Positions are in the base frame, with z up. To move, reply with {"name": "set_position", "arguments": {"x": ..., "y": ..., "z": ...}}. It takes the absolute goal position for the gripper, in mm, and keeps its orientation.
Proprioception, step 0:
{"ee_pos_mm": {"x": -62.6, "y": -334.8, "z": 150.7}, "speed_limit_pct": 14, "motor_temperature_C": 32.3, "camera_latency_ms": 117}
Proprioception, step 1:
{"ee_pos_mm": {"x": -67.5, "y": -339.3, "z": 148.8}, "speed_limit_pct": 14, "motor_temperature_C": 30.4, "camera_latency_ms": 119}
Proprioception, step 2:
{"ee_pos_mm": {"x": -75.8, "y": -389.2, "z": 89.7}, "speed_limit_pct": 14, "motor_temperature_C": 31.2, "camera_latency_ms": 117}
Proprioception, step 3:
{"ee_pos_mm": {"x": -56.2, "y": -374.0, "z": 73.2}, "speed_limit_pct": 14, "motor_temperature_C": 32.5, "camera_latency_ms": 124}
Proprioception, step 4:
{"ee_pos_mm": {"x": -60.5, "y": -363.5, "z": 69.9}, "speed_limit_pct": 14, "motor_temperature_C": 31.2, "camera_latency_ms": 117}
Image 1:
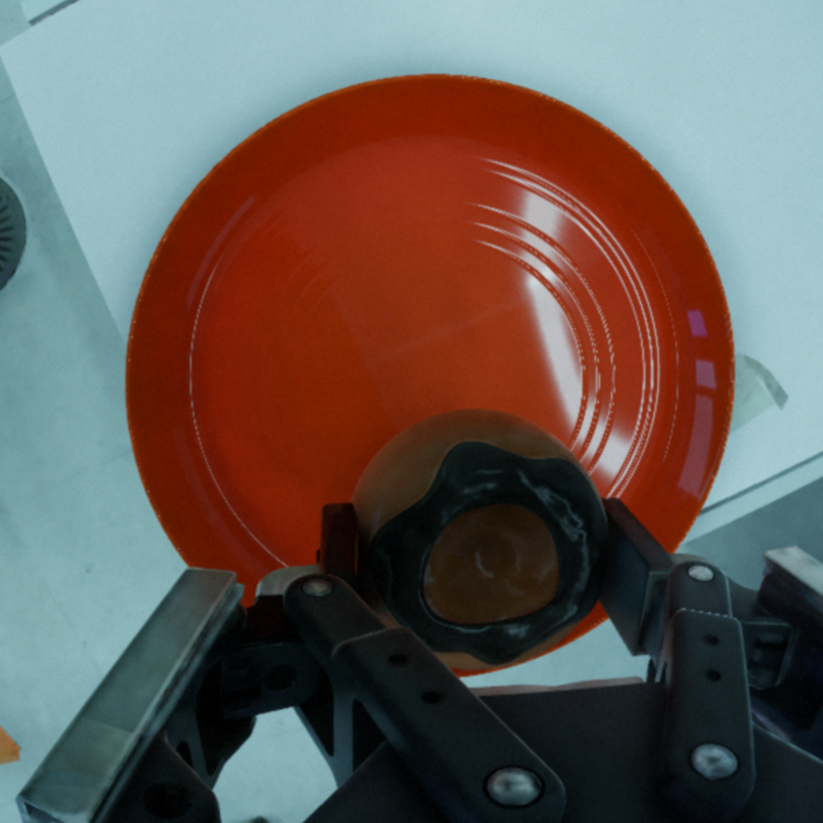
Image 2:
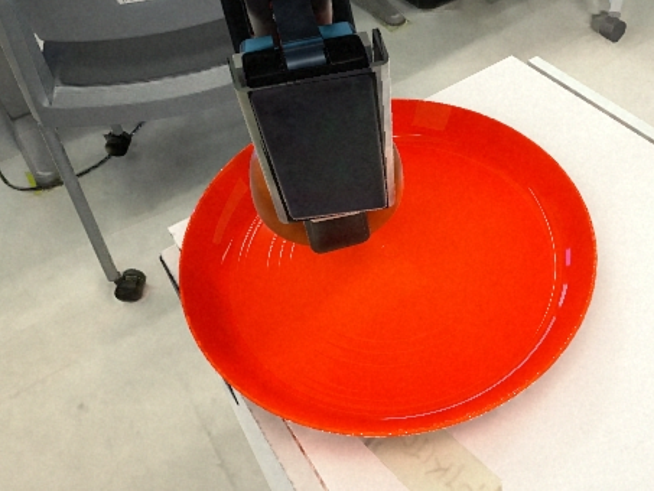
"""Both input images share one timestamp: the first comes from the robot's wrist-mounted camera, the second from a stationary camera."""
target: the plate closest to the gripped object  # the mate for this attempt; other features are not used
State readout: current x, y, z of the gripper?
{"x": -60.5, "y": -363.5, "z": 69.9}

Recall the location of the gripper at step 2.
{"x": -75.8, "y": -389.2, "z": 89.7}

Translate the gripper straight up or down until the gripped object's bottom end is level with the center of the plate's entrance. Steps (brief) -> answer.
Now at {"x": -60.5, "y": -363.5, "z": 69.9}
Move by {"x": 0.0, "y": 0.0, "z": -32.0}
x: -60.5 + 0.0 = -60.5
y: -363.5 + 0.0 = -363.5
z: 69.9 - 32.0 = 37.9
=> {"name": "set_position", "arguments": {"x": -60.5, "y": -363.5, "z": 37.9}}

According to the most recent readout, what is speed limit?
14%
